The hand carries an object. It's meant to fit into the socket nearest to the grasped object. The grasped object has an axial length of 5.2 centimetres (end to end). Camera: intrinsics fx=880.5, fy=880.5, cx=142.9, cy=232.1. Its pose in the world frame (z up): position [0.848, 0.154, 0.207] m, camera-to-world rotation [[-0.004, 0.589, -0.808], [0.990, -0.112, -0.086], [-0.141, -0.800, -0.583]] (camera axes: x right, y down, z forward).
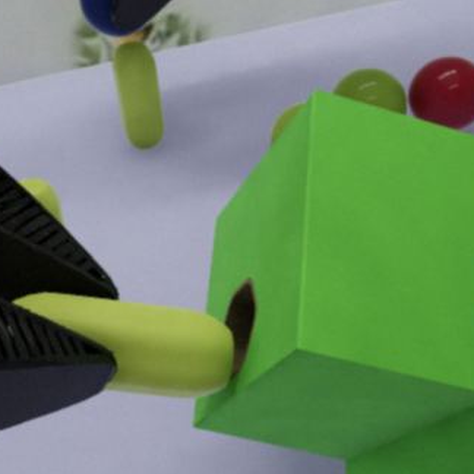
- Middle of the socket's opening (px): (236, 330)
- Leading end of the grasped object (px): (228, 358)
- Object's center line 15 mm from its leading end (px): (165, 351)
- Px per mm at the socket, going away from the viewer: 1.2
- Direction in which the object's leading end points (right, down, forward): [0.99, 0.13, 0.10]
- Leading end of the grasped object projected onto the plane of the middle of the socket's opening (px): (234, 360)
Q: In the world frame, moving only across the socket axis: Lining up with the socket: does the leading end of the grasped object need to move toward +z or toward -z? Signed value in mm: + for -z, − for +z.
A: -2.7
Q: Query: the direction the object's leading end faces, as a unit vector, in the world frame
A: [-0.01, 0.95, -0.30]
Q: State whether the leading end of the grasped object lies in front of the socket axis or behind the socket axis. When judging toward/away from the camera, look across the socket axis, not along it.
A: In front
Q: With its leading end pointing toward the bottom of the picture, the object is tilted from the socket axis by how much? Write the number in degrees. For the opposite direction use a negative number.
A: -6
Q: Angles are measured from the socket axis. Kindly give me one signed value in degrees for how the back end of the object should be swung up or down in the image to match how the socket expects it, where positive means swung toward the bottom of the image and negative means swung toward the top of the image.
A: -6°
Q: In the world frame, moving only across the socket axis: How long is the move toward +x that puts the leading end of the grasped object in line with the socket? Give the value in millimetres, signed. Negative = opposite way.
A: -7.3
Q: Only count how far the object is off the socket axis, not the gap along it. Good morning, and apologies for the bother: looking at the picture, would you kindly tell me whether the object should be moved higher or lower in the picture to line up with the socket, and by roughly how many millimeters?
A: Higher, by 7.0 mm
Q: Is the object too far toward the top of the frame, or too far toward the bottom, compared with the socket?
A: Too far toward the bottom
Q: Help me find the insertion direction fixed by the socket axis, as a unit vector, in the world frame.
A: [0.00, 0.90, -0.43]
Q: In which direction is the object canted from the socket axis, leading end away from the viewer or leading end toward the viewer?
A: Toward
